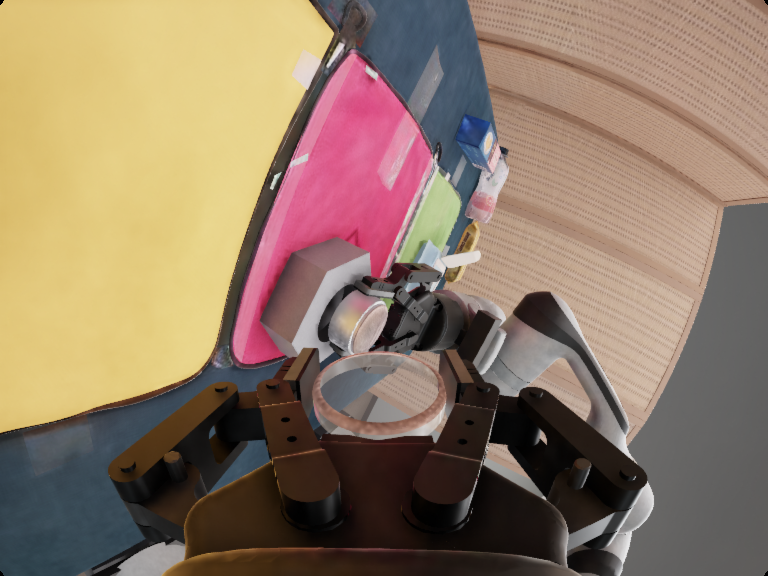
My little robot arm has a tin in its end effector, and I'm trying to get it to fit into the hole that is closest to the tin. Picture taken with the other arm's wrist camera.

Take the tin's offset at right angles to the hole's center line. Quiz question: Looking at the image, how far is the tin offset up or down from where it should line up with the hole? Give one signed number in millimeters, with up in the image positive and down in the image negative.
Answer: +3 mm
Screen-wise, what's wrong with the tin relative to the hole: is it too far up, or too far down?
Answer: It's too far up on the screen.
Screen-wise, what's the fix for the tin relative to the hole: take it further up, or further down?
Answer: Take it further down on the screen.
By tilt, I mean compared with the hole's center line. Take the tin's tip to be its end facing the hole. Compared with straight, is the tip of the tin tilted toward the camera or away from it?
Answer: The tip is tilted 5° away from the camera.
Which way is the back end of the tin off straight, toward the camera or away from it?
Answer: Toward the camera, by 5°.
